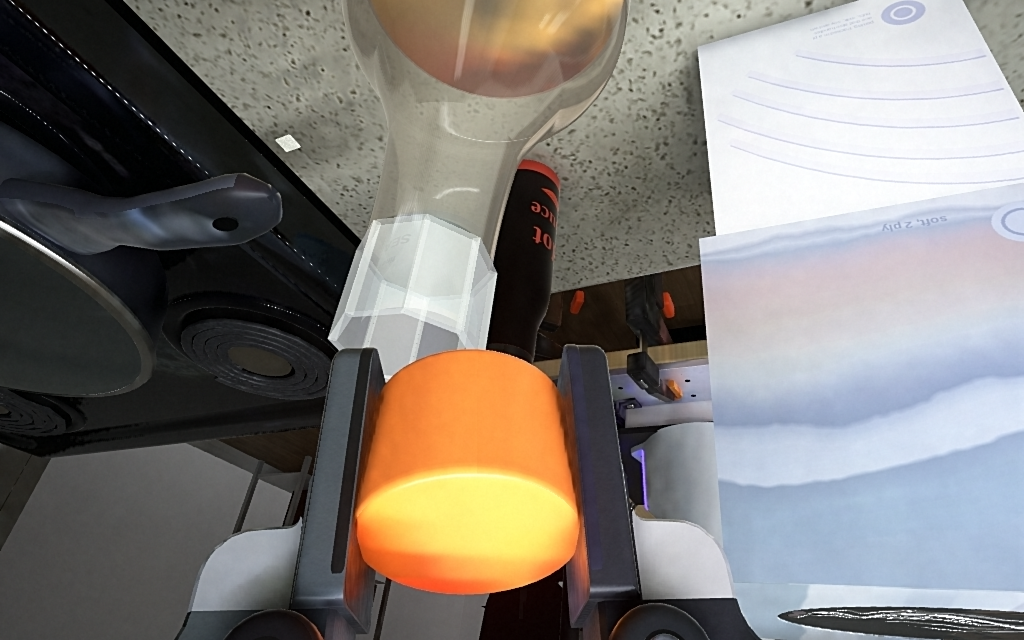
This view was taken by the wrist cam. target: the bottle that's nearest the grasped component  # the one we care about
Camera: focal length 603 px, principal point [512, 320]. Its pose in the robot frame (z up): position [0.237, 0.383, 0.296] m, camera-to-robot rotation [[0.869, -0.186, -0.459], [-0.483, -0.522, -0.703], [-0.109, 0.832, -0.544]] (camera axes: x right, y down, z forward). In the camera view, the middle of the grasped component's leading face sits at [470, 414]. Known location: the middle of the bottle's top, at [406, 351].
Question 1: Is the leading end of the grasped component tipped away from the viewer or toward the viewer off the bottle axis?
away
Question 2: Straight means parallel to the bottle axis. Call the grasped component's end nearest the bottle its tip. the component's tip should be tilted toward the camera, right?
yes
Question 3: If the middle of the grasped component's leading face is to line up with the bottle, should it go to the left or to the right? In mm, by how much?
left, 12.4 mm
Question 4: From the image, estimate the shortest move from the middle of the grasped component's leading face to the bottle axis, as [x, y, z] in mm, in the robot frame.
[-7.8, 10.0, 0.0]
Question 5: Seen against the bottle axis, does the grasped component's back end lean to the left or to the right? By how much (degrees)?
right, 5°
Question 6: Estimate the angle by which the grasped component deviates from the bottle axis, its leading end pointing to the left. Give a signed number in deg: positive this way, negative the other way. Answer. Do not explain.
5
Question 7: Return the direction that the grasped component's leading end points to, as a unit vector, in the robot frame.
[-0.26, -0.18, -0.95]
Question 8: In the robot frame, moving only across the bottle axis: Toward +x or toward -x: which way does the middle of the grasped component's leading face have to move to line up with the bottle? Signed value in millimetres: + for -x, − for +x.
7.8
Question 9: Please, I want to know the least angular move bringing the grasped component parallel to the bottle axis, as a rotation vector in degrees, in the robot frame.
[10, -15, 0]
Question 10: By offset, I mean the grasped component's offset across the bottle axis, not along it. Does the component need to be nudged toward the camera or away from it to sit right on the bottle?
Toward it
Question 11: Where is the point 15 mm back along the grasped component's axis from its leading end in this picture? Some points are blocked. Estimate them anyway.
[469, 494]
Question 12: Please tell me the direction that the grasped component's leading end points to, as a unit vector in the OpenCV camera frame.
[-0.04, -0.65, 0.76]
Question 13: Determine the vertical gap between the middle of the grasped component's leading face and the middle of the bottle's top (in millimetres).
7.8 mm
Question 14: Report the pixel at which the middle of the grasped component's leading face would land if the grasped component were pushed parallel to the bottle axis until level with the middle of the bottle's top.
[477, 372]
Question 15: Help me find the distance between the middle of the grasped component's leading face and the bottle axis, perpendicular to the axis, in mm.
12.7 mm
